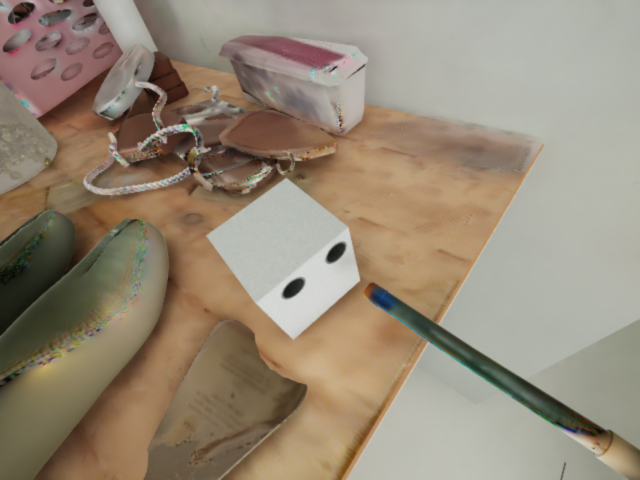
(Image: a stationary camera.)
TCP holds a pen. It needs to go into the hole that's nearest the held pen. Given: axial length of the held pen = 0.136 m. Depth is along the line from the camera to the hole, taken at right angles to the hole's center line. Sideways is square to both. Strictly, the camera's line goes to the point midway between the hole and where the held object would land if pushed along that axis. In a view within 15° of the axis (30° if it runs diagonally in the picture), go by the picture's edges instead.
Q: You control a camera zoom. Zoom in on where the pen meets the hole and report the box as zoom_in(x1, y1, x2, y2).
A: zoom_in(300, 240, 440, 380)
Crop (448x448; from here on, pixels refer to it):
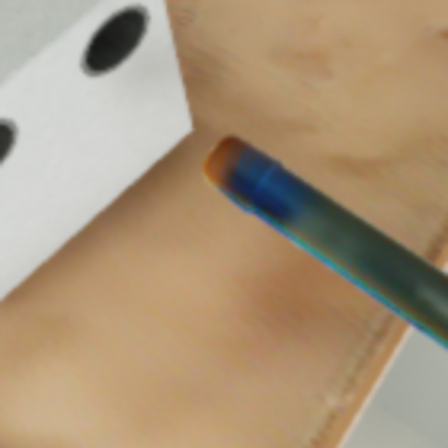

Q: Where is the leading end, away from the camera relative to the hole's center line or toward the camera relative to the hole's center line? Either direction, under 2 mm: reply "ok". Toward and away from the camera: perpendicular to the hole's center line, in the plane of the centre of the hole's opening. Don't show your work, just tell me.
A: away

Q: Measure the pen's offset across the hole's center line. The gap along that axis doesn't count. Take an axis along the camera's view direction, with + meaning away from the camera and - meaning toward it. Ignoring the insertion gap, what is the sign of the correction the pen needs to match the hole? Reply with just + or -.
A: -

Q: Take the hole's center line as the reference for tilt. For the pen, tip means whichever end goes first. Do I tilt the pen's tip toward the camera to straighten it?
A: No.

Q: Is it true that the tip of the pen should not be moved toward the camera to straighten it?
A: Yes

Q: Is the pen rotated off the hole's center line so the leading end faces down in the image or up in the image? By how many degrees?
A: down, 8°
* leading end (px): [214, 153]
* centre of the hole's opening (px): [115, 41]
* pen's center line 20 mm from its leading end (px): [332, 232]
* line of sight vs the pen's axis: 72°
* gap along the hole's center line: 21 mm
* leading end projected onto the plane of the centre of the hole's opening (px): [120, 66]
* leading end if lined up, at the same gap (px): [213, 129]
